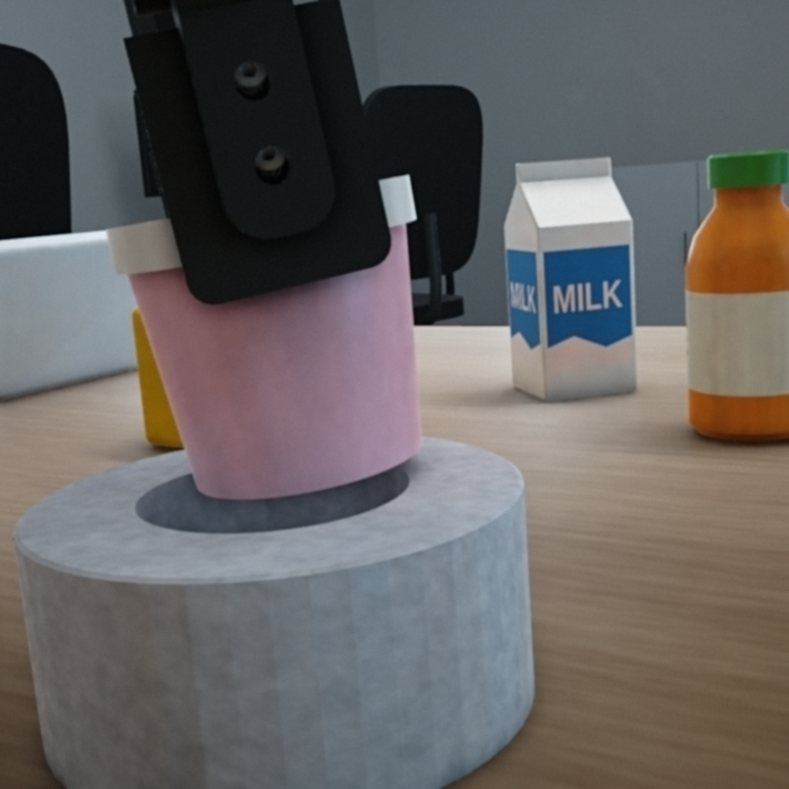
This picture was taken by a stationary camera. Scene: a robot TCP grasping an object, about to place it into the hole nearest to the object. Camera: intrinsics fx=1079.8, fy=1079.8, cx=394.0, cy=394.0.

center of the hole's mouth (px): (273, 490)
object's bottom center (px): (310, 461)
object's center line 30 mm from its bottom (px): (279, 308)
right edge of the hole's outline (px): (408, 476)
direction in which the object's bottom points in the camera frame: [0.17, 0.97, 0.19]
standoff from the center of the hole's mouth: 2.3 mm
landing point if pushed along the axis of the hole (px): (311, 472)
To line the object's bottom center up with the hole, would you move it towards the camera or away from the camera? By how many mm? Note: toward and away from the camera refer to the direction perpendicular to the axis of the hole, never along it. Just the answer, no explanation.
towards, 10.0 mm
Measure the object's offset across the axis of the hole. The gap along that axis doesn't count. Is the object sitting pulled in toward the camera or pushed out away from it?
Pushed out away from the camera, 10.0 mm.
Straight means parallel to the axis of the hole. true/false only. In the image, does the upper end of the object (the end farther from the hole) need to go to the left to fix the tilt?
false
